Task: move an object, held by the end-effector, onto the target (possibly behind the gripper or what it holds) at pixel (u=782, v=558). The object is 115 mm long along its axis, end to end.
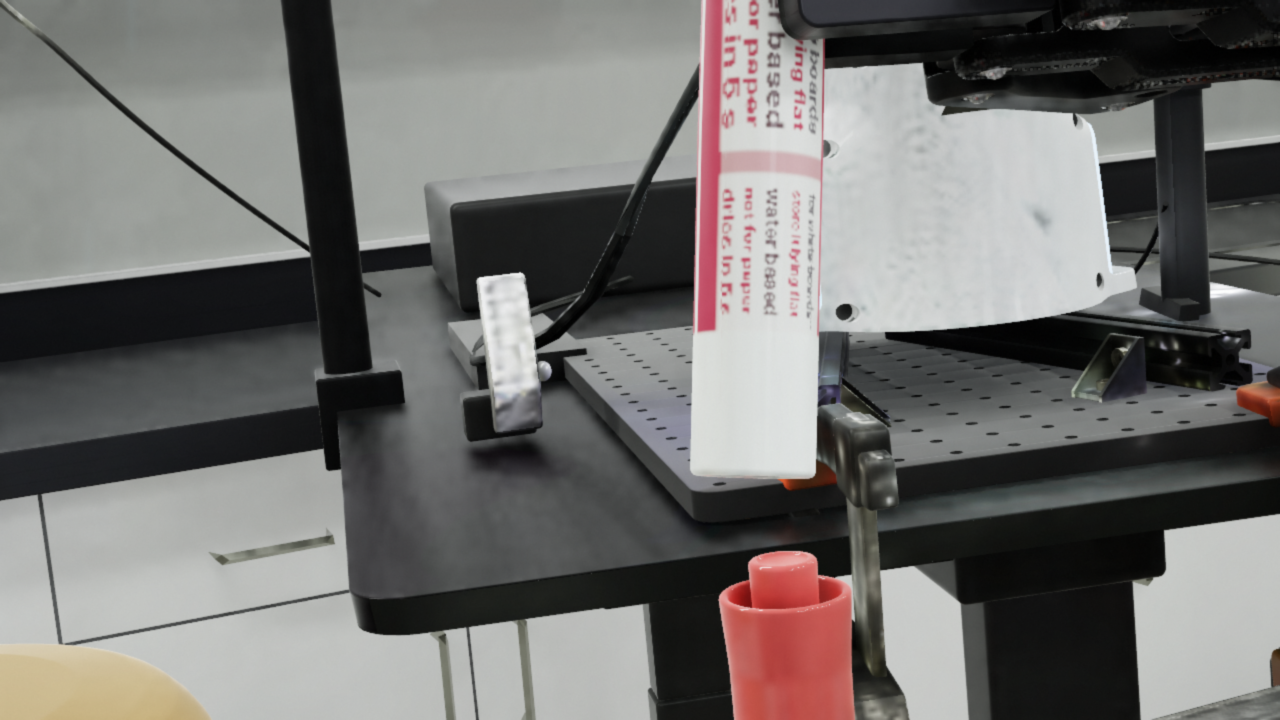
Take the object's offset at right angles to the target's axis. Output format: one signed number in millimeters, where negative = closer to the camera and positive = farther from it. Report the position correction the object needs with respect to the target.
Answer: 7.8
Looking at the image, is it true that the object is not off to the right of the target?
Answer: Yes
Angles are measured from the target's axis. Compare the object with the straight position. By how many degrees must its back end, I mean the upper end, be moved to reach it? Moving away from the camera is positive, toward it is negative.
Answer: -14°
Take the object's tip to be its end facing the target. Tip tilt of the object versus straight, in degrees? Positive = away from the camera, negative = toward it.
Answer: -14°
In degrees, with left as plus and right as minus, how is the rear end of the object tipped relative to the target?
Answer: -6°
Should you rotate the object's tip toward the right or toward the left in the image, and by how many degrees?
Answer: Toward the right, 6°
